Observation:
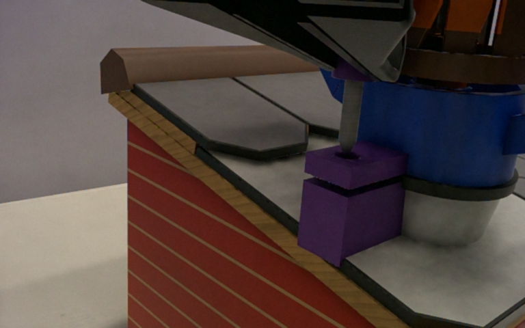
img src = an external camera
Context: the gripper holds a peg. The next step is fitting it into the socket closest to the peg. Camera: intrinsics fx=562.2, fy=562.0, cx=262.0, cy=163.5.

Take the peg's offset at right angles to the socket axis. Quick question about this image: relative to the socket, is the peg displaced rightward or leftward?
It's displaced leftward.

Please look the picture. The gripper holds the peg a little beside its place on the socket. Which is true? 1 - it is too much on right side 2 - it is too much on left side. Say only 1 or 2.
2

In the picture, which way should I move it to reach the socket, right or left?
right

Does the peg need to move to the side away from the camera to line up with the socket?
Yes

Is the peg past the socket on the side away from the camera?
No
